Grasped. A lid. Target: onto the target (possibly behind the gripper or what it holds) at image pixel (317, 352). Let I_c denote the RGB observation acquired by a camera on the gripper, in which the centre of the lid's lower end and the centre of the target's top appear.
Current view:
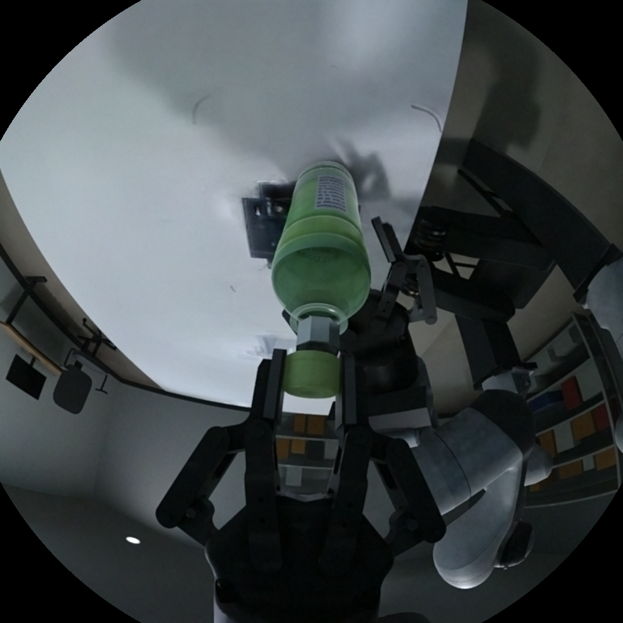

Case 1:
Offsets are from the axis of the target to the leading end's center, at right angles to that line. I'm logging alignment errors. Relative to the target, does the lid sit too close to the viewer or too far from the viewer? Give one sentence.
It sits too far from the viewer.

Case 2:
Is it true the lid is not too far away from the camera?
No

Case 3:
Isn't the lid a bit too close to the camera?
No

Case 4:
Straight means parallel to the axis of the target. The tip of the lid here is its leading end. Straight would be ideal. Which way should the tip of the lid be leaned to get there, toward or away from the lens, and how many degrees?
Away from the lens, 6°

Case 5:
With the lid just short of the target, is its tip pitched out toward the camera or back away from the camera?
Out toward the camera

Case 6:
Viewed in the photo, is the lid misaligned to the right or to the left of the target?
Left

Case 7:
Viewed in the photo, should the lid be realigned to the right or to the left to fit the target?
Right
